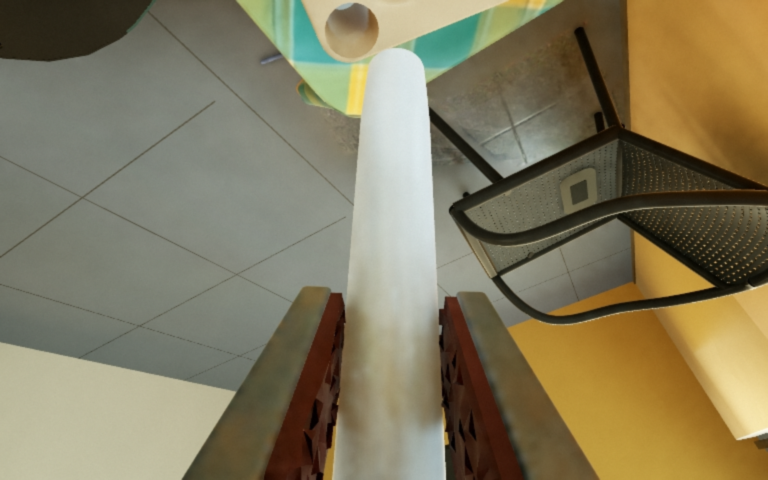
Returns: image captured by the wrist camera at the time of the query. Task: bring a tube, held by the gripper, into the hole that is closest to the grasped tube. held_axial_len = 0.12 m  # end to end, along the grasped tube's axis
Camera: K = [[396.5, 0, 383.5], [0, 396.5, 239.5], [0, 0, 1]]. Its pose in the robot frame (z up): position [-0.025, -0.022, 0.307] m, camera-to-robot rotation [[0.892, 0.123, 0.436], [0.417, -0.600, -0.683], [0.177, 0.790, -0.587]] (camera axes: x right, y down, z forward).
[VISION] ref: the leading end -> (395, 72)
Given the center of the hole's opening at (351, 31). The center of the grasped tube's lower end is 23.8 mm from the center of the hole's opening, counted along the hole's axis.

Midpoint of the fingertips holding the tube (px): (391, 334)
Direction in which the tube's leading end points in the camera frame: [0.03, -0.88, 0.47]
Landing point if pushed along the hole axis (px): (380, 29)
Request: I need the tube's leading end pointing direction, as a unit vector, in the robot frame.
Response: [0.12, 0.22, -0.97]
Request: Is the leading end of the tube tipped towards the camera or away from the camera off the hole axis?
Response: Towards
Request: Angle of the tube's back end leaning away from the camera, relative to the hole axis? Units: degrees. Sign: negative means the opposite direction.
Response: 5
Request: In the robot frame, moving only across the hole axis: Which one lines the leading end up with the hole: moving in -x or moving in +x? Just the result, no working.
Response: -x
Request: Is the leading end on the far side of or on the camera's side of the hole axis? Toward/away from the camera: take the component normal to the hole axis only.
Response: Far side
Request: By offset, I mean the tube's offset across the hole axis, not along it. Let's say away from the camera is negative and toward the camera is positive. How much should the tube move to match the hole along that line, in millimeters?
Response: +2.5 mm
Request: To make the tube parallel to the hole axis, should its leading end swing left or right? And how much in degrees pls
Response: 14 degrees left
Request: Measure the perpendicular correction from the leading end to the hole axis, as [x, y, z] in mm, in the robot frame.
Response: [-8.0, -3.6, 0.0]
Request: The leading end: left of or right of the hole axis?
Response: Right
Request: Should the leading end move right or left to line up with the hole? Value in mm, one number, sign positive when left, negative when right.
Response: 8.4
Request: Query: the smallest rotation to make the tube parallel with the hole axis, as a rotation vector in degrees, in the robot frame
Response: [-13, 7, 0]
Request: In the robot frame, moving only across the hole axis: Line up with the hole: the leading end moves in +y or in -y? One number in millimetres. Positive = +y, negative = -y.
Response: -3.6
